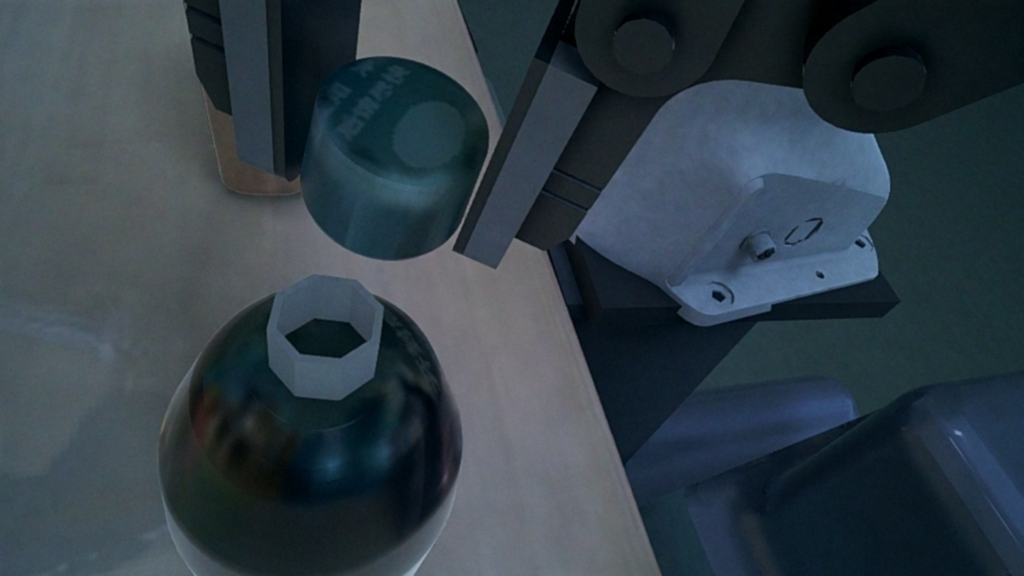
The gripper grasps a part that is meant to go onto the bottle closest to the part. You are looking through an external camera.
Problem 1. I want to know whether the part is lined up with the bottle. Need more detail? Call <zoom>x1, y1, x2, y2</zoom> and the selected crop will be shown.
<zoom>170, 0, 580, 410</zoom>
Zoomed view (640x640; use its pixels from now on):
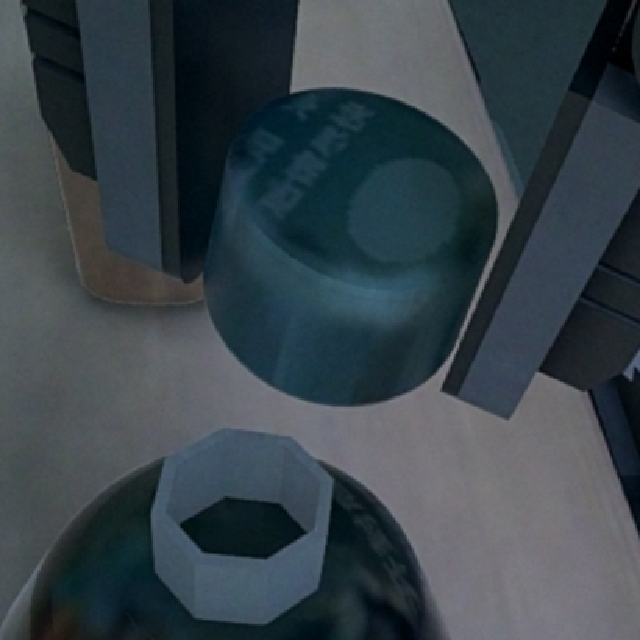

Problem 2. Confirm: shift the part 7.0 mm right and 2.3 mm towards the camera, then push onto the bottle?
No. That move goes the wrong way. Swing the part's tail end 5° left and 4° away from the camera, pivoting on its bottom. Move the part 7.0 mm left and 2.3 mm towards the camera. Then guide it straight on.

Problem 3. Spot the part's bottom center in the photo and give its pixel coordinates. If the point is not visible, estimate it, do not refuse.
[335, 306]

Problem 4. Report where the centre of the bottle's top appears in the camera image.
[245, 496]

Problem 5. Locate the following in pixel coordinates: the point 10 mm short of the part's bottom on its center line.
[356, 227]

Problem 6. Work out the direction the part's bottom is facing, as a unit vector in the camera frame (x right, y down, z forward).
[-0.33, 0.55, 0.77]

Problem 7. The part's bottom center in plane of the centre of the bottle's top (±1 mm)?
No

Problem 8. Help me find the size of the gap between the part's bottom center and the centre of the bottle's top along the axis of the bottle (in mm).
28.1

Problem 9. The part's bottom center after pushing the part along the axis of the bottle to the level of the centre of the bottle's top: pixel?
[311, 484]

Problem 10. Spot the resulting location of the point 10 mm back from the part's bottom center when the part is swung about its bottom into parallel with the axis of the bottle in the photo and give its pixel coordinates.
[346, 221]
